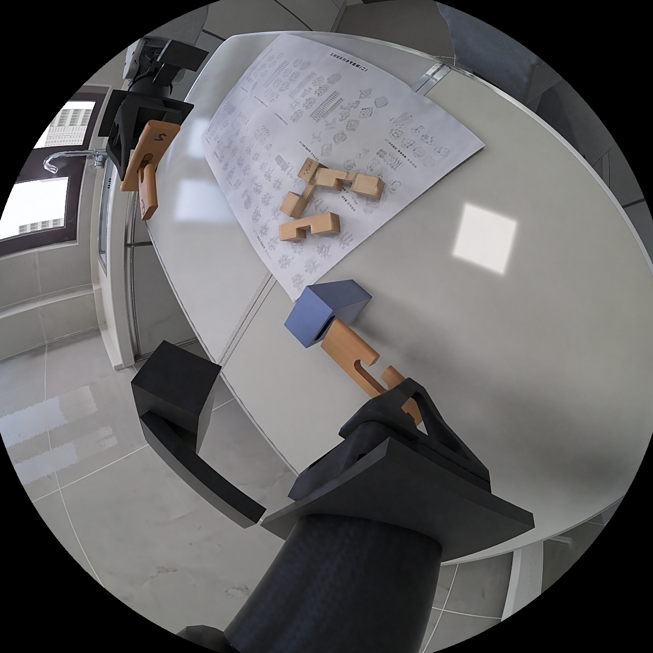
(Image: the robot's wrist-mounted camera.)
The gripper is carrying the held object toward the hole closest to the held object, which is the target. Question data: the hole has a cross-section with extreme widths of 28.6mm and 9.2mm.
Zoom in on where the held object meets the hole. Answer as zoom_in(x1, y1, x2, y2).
zoom_in(280, 270, 440, 430)
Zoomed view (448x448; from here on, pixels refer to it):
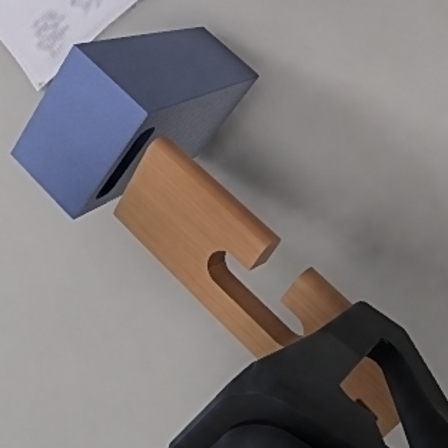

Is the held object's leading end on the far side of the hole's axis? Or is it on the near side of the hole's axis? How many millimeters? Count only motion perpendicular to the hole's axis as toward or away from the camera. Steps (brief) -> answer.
Leading end at x=140, y=177, hole at x=124, y=164
Gap along the axis ≈ 7.9 mm
Pushed straight in, it lands at x=120, y=157
Its miss has a component of 7.6 px to the near side
Scale that way ≈ 0.92 px/mm
Offset = 7.6 / 0.92 = 8.3 mm
Answer: Near side, 8.3 mm

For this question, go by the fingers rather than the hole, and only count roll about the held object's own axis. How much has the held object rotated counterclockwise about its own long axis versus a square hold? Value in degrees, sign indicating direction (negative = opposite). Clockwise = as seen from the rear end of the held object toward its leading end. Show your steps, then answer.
Across its leading end, its midline runs from x=120, y=215 to x=162, y=136
Square in the fingers, that would run from x=119, y=215 to x=163, y=136
So it's rolled about 1° counterclockwise
Answer: 1

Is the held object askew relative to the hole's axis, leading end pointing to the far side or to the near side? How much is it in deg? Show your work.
If it were straight, the held object would be seen about 77° from end-on
It's seen about 65° from end-on
Its rear end leans 77 - 65 = 12° to the near side, so its leading end points to the far side
Answer: Far side, 12°
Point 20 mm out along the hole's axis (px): x=174, y=212
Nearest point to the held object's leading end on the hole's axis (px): x=144, y=183
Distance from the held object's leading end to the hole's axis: 8.2 mm
